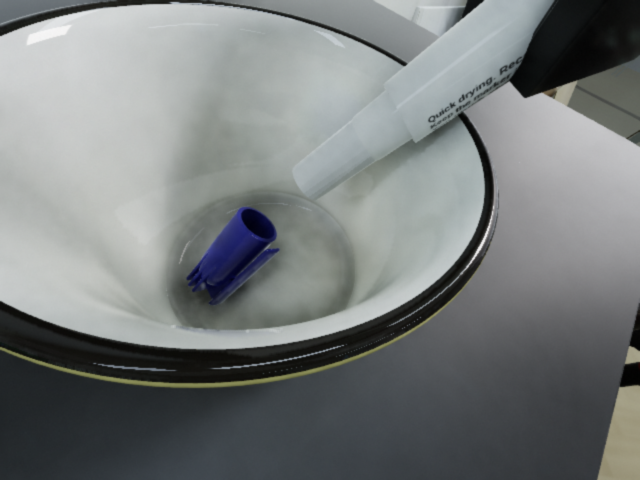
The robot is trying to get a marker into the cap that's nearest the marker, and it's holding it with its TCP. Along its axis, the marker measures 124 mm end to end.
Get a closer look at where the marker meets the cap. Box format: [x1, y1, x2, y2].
[170, 30, 420, 280]
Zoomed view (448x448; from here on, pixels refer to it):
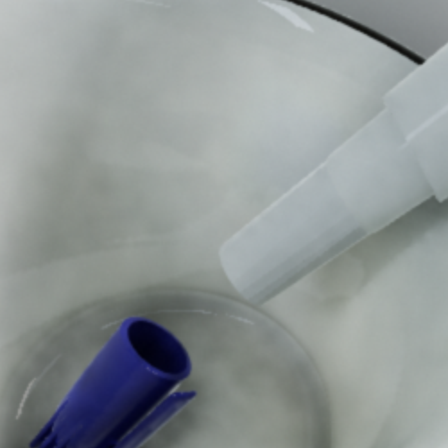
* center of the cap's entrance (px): (158, 346)
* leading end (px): (244, 274)
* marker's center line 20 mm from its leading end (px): (347, 199)
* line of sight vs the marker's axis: 66°
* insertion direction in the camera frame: [-0.68, 0.61, 0.40]
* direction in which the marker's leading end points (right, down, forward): [-0.77, 0.43, 0.48]
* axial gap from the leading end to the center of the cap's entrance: 22.7 mm
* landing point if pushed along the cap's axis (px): (165, 359)

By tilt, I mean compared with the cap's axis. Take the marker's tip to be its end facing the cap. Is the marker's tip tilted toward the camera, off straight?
No.

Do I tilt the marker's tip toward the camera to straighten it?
Yes.

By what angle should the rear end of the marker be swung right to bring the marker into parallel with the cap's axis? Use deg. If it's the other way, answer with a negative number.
-10

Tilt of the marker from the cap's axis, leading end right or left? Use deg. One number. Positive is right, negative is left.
-10

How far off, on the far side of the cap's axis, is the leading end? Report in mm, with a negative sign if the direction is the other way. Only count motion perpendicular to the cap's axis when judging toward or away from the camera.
-1.9
